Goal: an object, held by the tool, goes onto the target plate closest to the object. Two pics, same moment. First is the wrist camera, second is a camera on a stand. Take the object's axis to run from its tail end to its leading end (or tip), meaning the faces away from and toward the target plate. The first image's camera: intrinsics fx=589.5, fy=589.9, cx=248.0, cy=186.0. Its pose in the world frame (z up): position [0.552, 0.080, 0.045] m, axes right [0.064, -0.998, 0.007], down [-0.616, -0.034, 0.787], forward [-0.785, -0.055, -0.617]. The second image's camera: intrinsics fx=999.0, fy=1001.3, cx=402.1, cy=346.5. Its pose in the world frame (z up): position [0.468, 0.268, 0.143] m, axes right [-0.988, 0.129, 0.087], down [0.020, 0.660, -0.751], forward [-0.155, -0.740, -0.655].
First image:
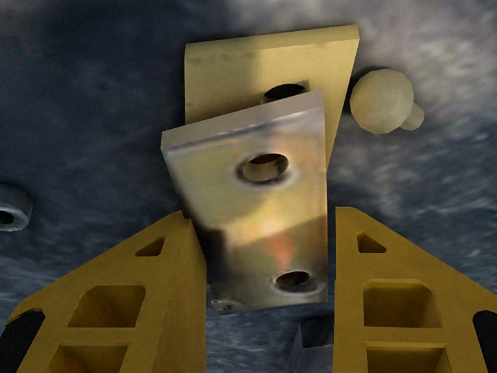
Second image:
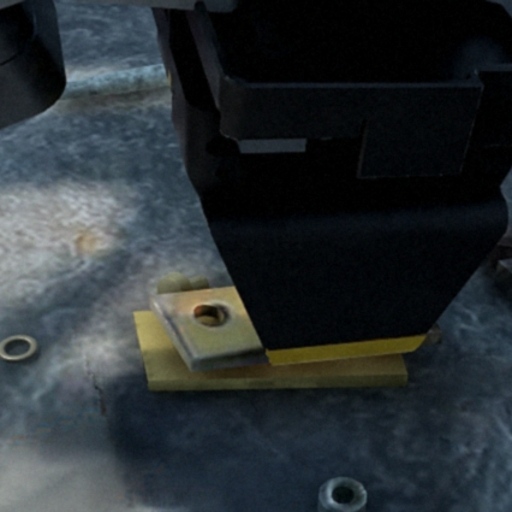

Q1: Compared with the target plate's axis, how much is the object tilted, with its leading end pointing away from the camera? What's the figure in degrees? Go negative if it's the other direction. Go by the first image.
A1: -1.2

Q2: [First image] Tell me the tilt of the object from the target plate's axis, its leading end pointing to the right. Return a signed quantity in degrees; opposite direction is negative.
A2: -0.2

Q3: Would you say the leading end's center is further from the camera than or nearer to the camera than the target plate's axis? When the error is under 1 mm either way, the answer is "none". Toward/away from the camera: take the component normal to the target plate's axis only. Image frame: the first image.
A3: further

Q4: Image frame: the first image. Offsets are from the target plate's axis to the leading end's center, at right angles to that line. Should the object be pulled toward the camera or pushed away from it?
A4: pulled

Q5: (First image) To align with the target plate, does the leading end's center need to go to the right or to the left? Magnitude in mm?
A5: left, 0.5 mm

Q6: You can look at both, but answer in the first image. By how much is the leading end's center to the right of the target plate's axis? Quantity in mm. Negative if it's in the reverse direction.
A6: 0.5
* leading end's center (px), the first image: (257, 221)
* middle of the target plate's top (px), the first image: (253, 181)
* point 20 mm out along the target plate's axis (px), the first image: (255, 271)
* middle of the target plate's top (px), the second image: (268, 341)
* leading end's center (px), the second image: (296, 324)
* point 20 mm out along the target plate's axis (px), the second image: (268, 279)
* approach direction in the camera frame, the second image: [-0.09, 0.75, 0.65]
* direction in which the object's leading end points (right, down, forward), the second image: [-0.11, 0.75, 0.65]
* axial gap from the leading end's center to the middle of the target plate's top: 4.4 mm
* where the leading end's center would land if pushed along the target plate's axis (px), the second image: (295, 338)
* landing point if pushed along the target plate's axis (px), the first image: (256, 203)
